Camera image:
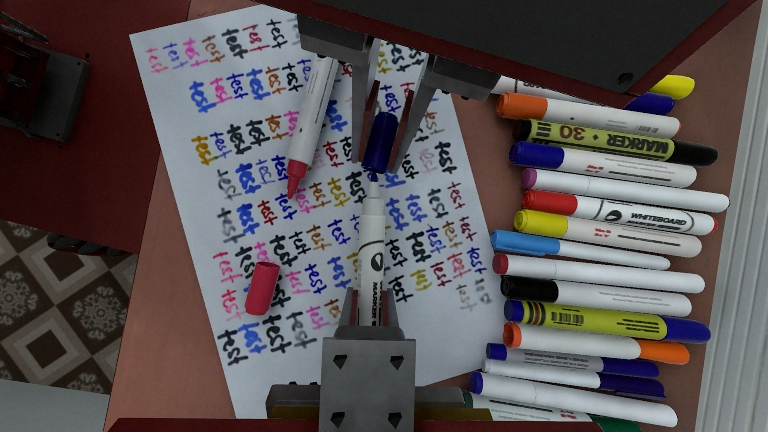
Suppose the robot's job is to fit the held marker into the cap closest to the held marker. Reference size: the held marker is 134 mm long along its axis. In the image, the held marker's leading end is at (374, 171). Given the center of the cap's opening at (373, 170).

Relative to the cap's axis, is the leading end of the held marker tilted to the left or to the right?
Left

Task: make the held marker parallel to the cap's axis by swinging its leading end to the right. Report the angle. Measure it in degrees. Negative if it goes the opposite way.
+13

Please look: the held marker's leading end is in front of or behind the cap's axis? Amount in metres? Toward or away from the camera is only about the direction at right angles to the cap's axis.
Unclear from this view: somewhere between 0.0080 m in front and 0.0090 m behind. A closer look or another angle would help.
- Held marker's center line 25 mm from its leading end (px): (372, 212)
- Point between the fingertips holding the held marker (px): (369, 304)
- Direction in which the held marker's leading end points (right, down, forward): [0.04, -1.00, -0.04]
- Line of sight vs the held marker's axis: 84 deg
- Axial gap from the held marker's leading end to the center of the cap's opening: 0.0003 m
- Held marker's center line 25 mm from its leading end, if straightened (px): (363, 210)
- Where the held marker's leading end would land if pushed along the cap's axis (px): (374, 170)
